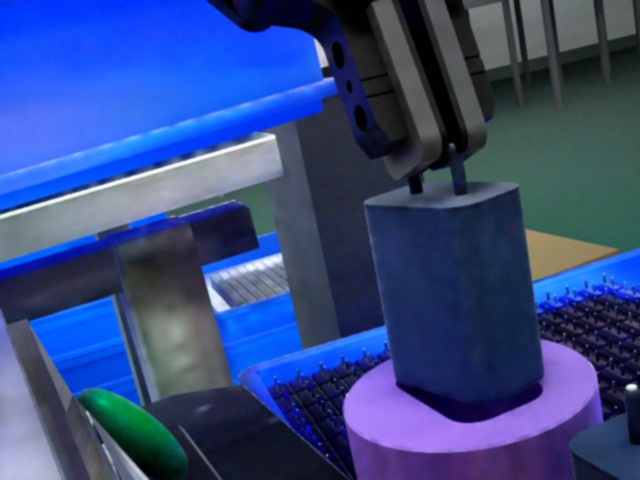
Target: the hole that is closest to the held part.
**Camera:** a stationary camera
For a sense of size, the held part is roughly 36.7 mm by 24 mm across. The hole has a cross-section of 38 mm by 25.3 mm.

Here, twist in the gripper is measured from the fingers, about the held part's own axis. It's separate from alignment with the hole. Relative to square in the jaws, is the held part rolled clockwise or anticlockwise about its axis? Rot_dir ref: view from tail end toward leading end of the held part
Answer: anticlockwise

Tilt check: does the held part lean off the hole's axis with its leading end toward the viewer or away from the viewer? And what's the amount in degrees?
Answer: 2° toward

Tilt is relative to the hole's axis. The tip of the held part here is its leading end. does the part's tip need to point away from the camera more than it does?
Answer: yes

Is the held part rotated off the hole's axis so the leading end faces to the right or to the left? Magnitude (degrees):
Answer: 1° left

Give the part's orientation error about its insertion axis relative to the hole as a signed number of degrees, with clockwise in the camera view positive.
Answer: -14°

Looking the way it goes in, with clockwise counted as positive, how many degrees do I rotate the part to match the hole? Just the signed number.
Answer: +14

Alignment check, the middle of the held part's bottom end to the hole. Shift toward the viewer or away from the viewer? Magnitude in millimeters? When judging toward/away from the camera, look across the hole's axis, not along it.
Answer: 2.6 mm toward

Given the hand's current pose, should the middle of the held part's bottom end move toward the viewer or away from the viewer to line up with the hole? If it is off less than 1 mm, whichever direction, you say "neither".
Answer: toward

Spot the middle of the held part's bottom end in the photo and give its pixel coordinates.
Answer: [467, 377]

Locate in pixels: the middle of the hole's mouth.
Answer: [465, 385]

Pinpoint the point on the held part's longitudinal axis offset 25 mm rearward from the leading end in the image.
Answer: [452, 283]

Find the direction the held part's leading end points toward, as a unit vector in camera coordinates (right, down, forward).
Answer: [0.18, 0.96, 0.22]

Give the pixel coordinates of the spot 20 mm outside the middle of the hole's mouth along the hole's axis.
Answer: [452, 310]

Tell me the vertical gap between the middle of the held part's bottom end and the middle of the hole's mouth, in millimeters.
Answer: 0.7

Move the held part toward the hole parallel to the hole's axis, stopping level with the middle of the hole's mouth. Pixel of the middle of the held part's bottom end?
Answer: [468, 380]

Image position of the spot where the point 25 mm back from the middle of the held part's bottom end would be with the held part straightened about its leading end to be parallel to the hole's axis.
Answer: [451, 284]

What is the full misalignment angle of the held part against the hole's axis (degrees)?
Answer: 2
